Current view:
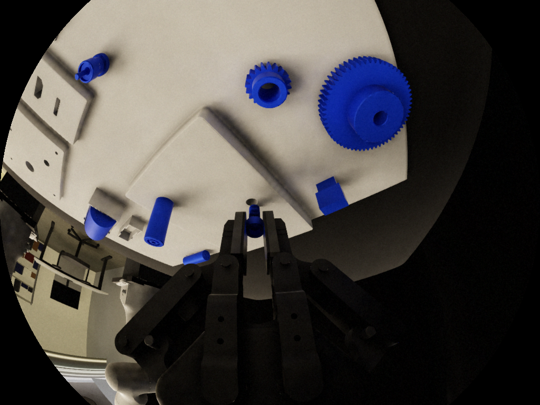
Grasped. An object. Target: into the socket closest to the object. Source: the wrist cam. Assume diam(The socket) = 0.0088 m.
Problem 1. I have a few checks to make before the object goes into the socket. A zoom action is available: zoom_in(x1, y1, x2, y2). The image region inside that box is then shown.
zoom_in(200, 170, 300, 270)
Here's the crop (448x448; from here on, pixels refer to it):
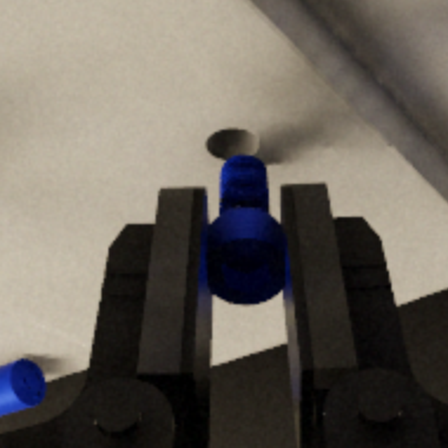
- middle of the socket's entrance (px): (232, 145)
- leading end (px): (243, 172)
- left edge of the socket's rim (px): (206, 145)
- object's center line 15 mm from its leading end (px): (244, 221)
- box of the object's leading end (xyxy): [220, 152, 267, 192]
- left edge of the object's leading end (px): (220, 173)
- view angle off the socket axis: 52.2°
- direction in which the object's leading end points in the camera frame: [-0.08, -0.49, 0.87]
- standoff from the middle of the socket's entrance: 4 mm
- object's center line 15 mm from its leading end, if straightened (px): (245, 247)
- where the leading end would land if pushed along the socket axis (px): (243, 156)
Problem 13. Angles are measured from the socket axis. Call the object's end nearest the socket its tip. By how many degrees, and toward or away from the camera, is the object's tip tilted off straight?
23.1 degrees, away from the camera.
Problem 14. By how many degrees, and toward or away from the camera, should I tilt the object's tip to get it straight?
23.1 degrees, toward the camera.
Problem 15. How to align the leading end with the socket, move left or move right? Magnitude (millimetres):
2 mm left
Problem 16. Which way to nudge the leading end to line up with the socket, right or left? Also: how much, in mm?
2 mm left
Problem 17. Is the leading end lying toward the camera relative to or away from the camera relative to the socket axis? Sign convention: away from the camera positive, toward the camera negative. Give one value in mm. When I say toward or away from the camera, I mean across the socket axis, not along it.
3
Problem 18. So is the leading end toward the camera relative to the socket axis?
no
